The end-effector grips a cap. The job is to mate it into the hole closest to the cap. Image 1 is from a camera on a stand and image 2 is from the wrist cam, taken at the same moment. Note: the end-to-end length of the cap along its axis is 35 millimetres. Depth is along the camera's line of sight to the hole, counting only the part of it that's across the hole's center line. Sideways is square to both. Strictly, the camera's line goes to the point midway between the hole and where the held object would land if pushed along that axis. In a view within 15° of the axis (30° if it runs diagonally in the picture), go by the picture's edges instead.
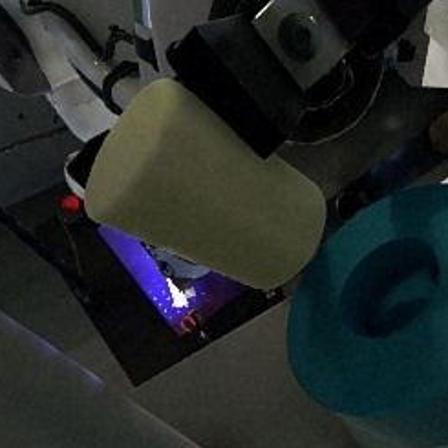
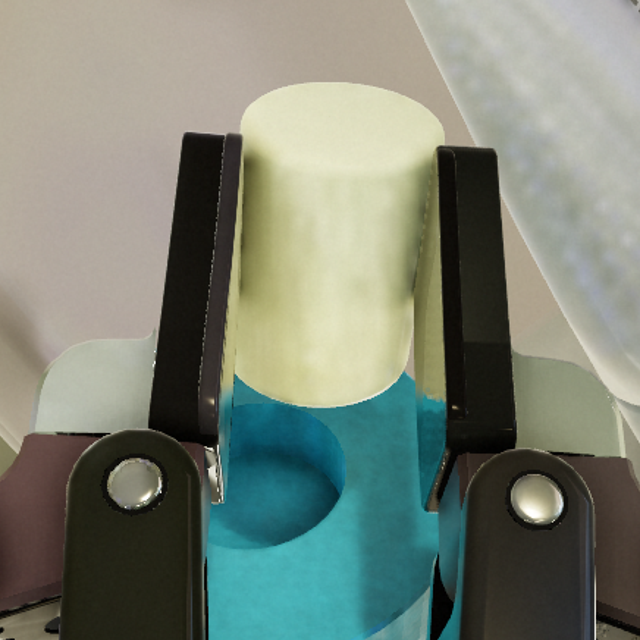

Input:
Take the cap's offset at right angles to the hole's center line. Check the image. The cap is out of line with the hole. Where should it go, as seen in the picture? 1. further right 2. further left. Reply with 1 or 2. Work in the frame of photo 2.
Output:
2
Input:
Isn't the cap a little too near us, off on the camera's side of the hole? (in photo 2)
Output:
Yes
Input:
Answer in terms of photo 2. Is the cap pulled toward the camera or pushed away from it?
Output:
pulled
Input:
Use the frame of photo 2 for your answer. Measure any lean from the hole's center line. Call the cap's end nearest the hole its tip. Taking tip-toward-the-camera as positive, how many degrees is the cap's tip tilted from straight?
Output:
10 degrees
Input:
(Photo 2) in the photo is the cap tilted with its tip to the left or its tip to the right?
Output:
left
